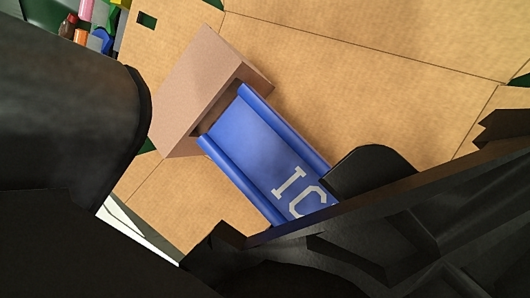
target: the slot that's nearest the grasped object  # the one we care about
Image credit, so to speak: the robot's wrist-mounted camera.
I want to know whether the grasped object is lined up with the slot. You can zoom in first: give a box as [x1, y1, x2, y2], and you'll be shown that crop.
[100, 20, 320, 240]
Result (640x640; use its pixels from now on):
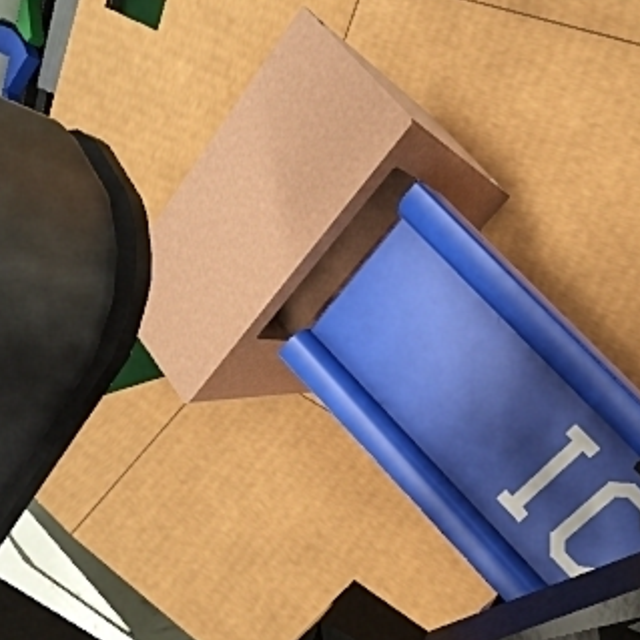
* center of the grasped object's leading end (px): [356, 273]
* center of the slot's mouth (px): [338, 262]
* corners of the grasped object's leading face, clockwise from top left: [417, 179], [438, 190], [306, 350], [275, 354]
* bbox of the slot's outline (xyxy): [254, 165, 424, 340]
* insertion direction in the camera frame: [-0.64, -0.73, 0.23]
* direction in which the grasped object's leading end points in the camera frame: [-0.69, -0.71, 0.12]
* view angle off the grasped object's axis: 68 degrees
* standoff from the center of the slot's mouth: 7.5 mm
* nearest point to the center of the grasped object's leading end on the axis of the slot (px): [354, 280]
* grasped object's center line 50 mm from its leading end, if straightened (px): [471, 409]
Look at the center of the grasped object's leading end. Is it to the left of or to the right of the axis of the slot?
right
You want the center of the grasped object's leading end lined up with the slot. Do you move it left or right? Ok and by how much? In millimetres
left, 1.6 mm
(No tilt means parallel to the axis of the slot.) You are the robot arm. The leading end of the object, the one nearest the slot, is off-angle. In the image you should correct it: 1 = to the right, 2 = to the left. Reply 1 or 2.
1
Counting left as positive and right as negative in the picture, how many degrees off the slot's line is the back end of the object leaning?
-4°
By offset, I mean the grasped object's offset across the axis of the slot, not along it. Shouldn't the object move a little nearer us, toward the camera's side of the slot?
No
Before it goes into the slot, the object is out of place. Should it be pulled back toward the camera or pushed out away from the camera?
Pushed out
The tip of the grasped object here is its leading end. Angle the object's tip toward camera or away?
away
